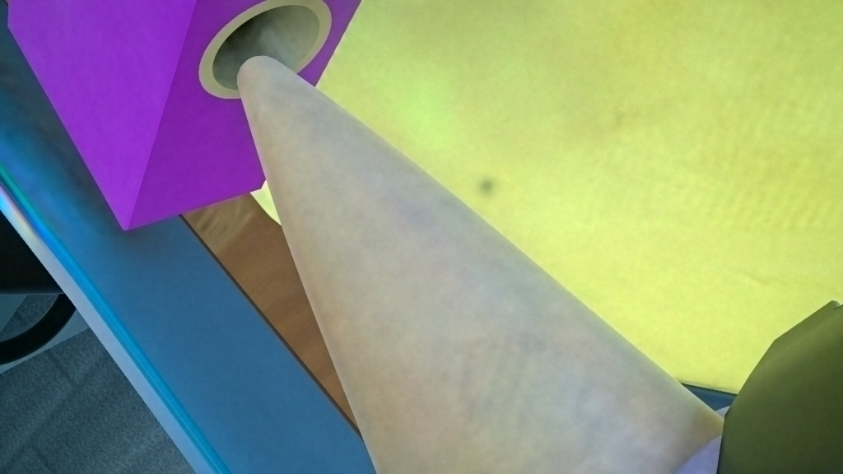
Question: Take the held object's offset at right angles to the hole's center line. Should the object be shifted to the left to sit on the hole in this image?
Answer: No

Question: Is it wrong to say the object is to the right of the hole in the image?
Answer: Yes

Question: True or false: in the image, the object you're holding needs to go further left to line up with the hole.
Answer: False

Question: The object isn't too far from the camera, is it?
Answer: No, it isn't.

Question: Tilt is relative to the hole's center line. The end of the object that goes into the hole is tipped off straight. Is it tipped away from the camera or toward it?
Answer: away

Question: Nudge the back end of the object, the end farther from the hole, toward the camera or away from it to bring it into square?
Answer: Away from it
